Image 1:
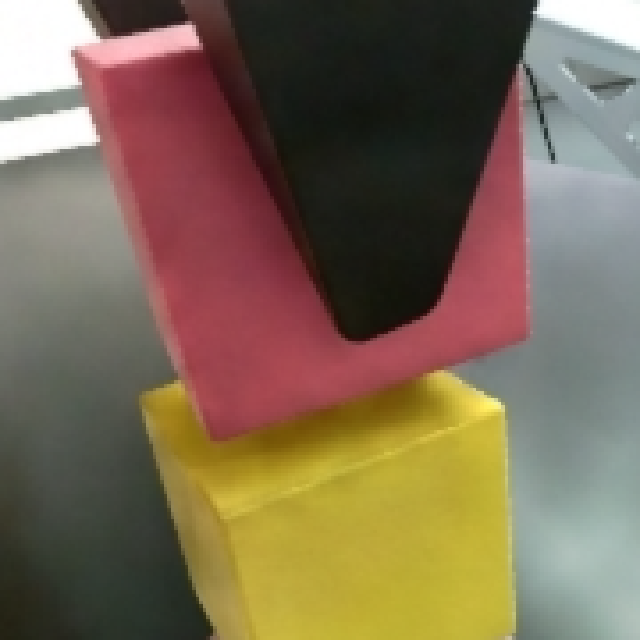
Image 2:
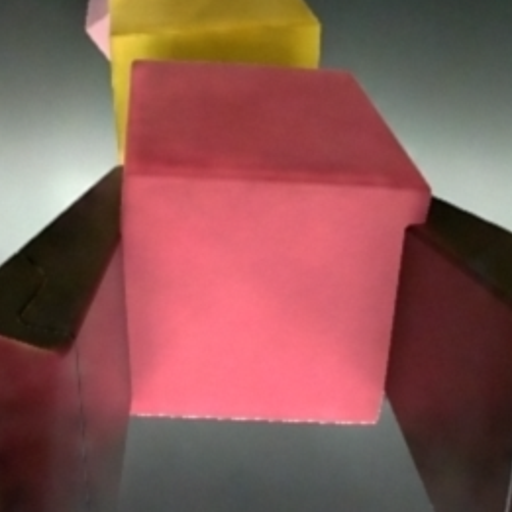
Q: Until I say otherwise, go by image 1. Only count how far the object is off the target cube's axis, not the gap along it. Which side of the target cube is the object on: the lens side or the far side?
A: the far side
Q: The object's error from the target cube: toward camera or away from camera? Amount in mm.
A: Away from camera, 2.6 mm.
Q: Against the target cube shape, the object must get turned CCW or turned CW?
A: CCW
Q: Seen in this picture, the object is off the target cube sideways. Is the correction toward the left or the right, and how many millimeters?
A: Toward the left, 3.6 mm
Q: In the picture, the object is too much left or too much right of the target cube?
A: Too much right
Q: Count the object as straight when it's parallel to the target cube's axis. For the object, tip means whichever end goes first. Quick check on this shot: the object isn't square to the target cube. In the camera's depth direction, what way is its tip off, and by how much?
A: Away from the camera, 3°
